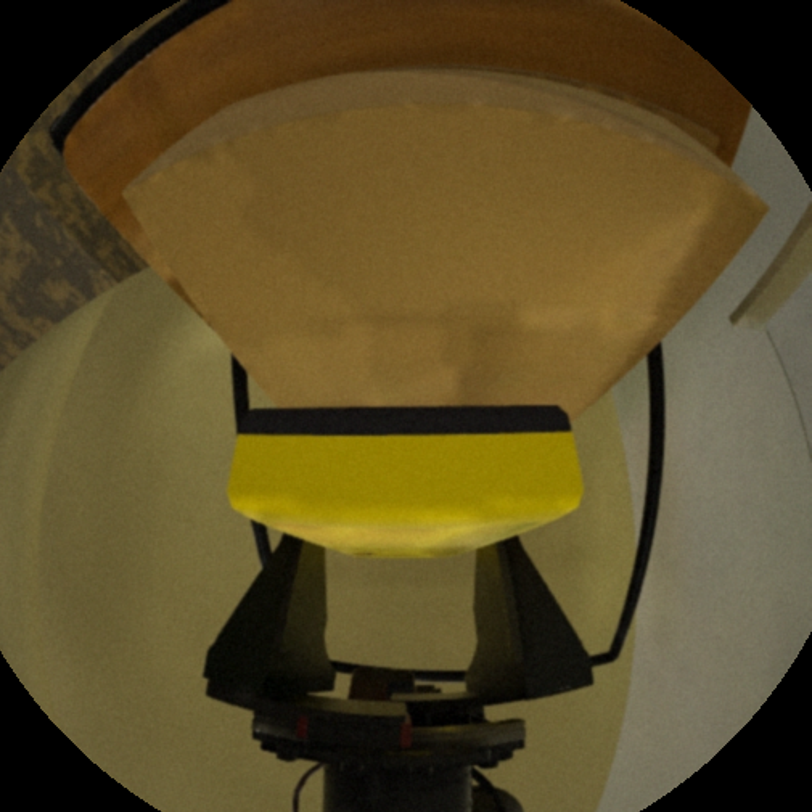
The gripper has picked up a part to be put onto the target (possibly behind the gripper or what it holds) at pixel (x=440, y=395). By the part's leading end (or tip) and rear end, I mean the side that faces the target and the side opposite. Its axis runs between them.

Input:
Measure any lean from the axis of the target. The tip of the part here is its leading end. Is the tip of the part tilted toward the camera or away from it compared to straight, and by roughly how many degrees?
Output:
Away from the camera, 6°

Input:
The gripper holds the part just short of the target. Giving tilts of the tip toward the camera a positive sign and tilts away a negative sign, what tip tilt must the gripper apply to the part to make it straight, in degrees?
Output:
+6°

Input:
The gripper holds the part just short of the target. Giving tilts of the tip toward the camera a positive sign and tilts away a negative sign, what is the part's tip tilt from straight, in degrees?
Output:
-6°

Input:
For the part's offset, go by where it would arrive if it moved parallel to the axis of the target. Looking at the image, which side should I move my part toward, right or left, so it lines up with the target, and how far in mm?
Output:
Right, 15.2 mm
